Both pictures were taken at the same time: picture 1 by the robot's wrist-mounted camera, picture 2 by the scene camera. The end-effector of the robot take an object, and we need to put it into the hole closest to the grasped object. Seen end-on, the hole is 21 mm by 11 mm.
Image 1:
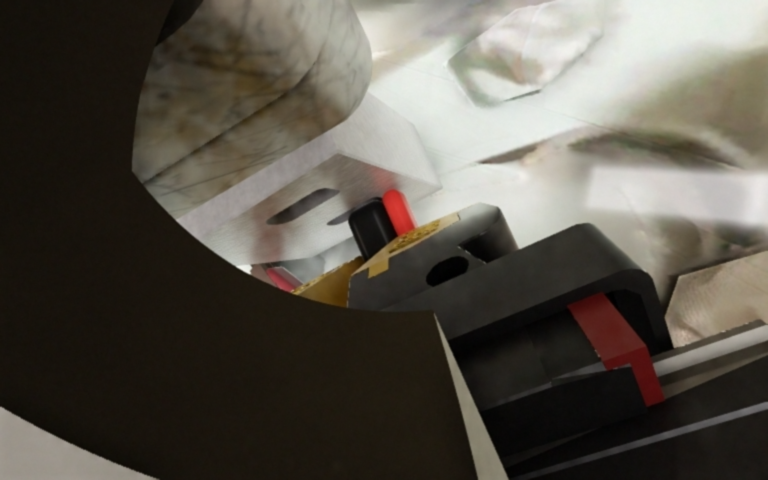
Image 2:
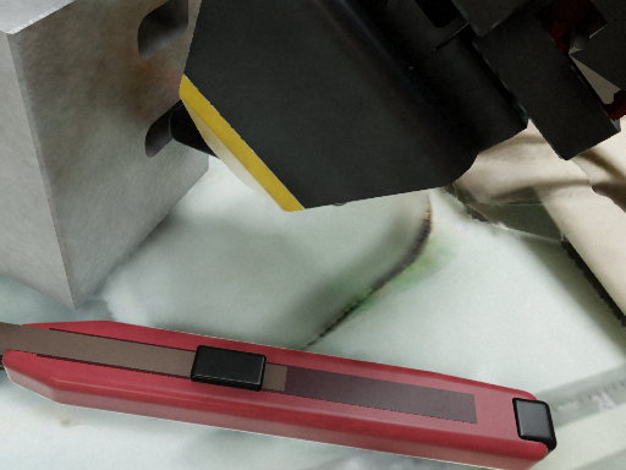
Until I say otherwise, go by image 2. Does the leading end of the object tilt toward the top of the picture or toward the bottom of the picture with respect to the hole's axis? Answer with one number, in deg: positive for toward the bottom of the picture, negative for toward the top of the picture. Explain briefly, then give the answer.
Leading end at (183, 110)
10 mm back along its center line: (215, 122)
If it were straight, that would be at (214, 123)
The difference has a component of 0.4 px toward the top of the picture
At about 3.61 px/mm, that's 0.4 / 3.61 = 0.1 mm
Its tail end leans asin(0.1 / 10) = 1° that way, so its leading end points toward the bottom of the picture
Answer: 1
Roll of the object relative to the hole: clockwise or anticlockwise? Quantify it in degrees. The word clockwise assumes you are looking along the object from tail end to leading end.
clockwise, 4°
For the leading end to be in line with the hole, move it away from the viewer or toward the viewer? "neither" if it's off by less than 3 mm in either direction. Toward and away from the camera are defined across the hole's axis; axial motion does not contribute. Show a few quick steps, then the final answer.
Image 2: leading end at (183, 110), hole at (167, 127)
Image 1: leading end at (373, 201), hole at (355, 211)
Let g be the gap along the axis, d the offset away from image 2's camera, and s the offset downward in image 2
s ≈ -6.0 mm
In image 2 it looks 2.3 mm out along the axis: 0.89 g + 0.45 d + 0.01 s = 2.3
In image 1 it looks 6.7 mm across the axis (right is positive): 0.95 d - 0.31 s = 6.7
Solving: g = 0.1 mm, d = 5.1 mm
Answer: toward
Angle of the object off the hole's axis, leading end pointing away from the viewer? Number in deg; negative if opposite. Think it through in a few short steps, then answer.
If it were straight, the object would be seen about 64° from end-on
It's seen about 64° from end-on
Its tail end leans 64 - 64 = 0°
Answer: 0
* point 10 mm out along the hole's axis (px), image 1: (366, 239)
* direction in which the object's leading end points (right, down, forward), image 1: [-0.39, -0.91, 0.16]
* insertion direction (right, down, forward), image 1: [-0.39, -0.91, 0.14]
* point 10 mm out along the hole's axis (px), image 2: (199, 140)
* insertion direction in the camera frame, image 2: [-0.90, -0.40, 0.17]
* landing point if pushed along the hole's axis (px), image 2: (183, 110)
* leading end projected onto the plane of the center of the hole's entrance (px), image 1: (373, 201)
